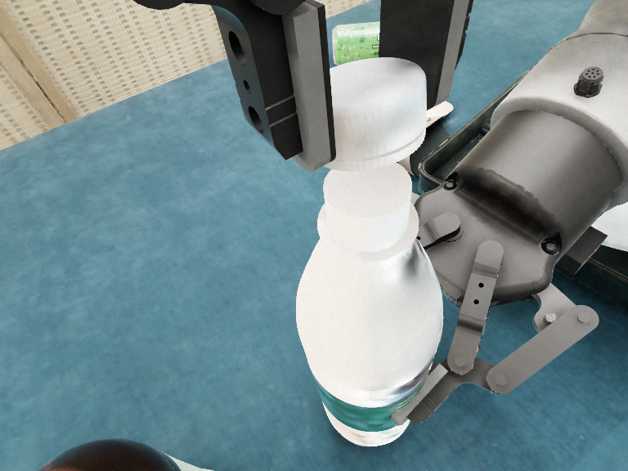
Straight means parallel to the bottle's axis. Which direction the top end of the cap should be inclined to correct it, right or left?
It should be inclined to the right.

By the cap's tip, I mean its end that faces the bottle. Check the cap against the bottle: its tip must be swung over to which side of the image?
Left

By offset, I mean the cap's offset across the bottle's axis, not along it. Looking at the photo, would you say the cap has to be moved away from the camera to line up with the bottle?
No

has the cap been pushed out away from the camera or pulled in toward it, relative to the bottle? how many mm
pushed out away from the camera, 8.9 mm

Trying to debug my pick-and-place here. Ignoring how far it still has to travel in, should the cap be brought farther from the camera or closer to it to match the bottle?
Closer

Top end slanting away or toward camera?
away
